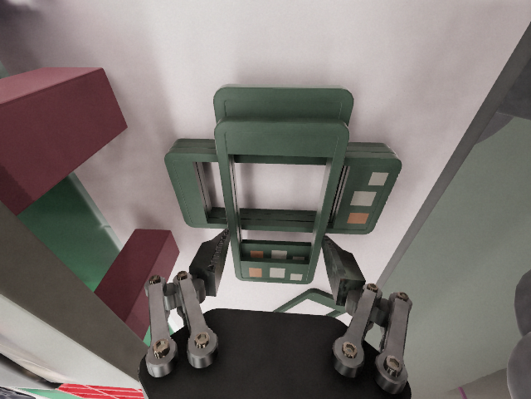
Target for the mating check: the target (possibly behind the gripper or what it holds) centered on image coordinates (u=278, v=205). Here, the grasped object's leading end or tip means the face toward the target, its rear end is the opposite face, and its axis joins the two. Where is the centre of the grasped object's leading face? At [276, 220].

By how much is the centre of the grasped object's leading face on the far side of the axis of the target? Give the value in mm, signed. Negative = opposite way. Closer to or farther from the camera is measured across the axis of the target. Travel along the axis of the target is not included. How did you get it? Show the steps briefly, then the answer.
Leading end at [276, 220], target at [278, 205]
Gap along the axis ≈ 1.0 mm
Pushed straight on, it lands at [276, 219]
Its miss has a component of 14.2 px away from the camera
Scale that way ≈ 0.93 px/mm
Offset = 14.2 / 0.93 = 15.3 mm
Final answer: 15.3
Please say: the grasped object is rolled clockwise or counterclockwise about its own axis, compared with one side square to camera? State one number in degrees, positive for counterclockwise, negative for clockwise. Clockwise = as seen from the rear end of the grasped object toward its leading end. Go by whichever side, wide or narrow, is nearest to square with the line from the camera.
-1
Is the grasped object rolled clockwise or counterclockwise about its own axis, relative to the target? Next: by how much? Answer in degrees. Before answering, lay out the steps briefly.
Across its leading end, its midline runs from [228, 218] to [325, 222]
Matched to the target, that would run from [228, 218] to [325, 222]
So it's rolled about 0°
Final answer: 0°
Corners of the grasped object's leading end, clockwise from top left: [214, 115], [351, 119], [311, 279], [236, 274]
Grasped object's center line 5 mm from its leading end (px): [276, 225]
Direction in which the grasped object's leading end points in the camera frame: [0.06, -0.64, 0.76]
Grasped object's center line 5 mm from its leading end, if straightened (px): [276, 225]
